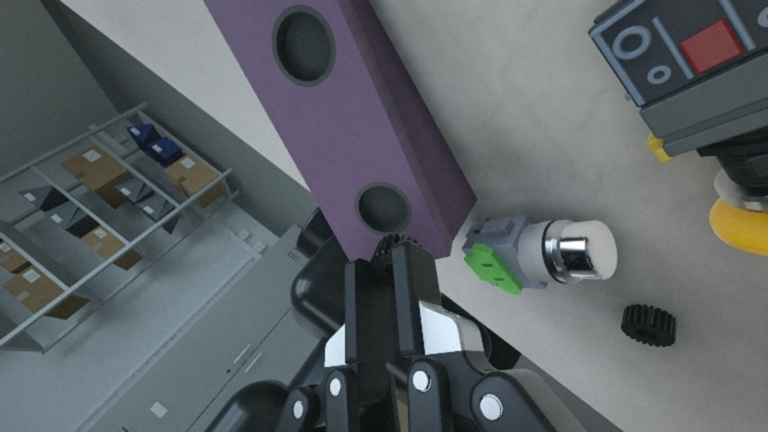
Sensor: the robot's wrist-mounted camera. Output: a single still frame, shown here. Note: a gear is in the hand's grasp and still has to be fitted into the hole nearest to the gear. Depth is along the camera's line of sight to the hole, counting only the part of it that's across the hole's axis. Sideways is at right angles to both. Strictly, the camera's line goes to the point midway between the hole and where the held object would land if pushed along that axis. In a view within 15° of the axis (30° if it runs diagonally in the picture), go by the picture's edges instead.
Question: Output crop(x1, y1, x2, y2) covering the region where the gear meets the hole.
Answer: crop(300, 130, 500, 330)
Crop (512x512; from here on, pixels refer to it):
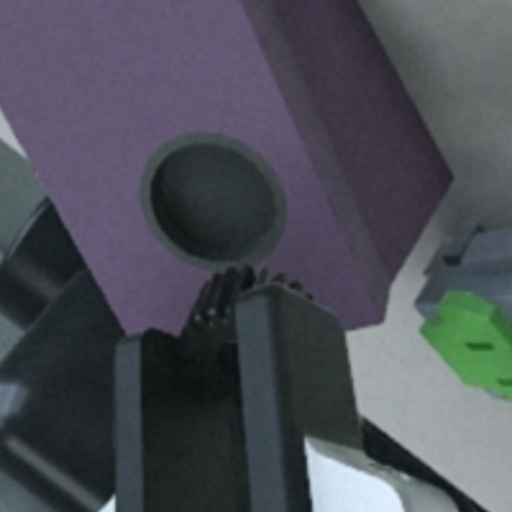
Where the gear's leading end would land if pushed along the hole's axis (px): (281, 262)
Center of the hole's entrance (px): (211, 204)
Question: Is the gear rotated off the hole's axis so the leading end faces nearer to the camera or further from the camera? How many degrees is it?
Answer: 6° nearer
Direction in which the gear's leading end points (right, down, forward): [0.26, -0.55, 0.79]
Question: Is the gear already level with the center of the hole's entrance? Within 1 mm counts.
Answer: No
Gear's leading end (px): (258, 314)
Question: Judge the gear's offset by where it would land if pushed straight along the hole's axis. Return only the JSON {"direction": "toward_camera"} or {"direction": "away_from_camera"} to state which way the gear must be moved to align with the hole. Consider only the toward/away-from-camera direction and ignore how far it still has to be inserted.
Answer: {"direction": "toward_camera"}
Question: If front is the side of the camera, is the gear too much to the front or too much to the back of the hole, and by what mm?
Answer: Too much to the back, 3.8 mm.
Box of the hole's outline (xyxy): [150, 143, 275, 262]
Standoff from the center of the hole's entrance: 18.0 mm
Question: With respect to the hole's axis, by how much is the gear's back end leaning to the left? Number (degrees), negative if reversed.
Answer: -4
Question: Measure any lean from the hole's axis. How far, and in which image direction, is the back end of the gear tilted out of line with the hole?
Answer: 4° to the right
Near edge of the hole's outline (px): (238, 152)
